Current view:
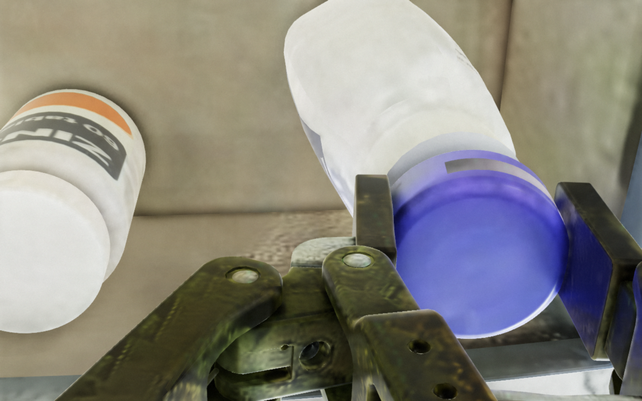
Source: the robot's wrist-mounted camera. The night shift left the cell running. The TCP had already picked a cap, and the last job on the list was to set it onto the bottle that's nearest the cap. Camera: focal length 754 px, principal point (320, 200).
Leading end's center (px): (463, 227)
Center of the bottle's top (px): (453, 205)
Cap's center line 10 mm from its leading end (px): (470, 250)
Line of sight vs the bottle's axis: 29°
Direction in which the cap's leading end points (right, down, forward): [0.04, -0.45, 0.89]
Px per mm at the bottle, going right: 4.2
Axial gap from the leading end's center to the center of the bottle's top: 5.9 mm
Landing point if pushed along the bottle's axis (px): (456, 217)
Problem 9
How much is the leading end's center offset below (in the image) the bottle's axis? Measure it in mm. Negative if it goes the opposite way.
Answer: 3.0
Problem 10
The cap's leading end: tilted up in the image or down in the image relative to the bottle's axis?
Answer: Up
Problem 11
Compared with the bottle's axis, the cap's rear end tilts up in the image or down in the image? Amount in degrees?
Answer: 4° down
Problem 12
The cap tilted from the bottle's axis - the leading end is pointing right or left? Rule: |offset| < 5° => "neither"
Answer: Right
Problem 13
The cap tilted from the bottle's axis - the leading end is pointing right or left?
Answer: Right
